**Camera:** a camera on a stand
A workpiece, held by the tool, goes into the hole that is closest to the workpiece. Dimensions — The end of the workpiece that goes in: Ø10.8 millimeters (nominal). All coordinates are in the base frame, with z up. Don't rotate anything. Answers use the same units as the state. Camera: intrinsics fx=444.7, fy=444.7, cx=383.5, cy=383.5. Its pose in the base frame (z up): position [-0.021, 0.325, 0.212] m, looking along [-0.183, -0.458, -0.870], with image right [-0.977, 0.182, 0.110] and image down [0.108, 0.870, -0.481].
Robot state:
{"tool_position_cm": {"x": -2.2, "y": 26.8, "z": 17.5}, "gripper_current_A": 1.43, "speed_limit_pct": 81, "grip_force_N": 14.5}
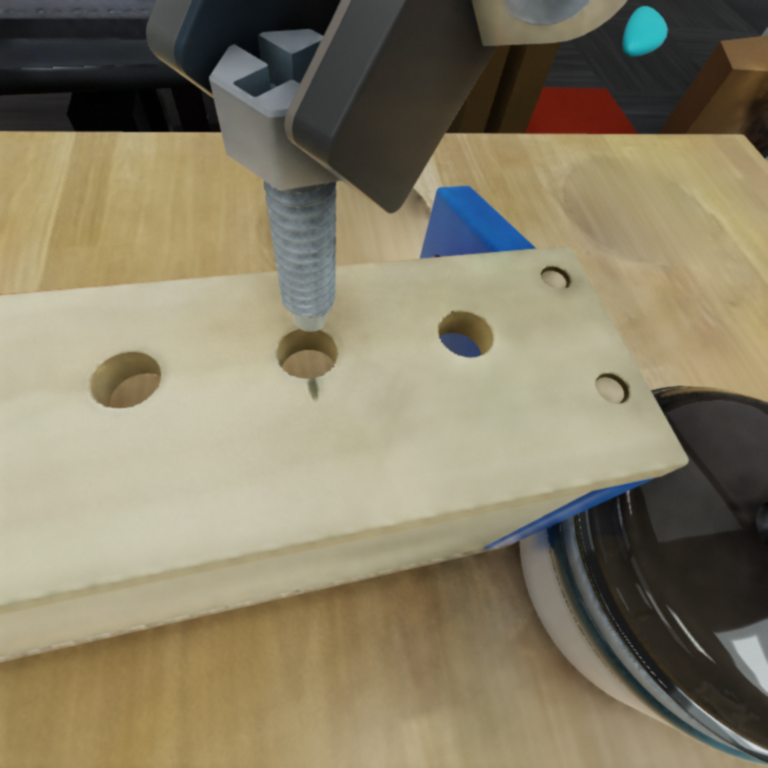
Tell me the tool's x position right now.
-2.2 cm
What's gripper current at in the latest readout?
1.43 A
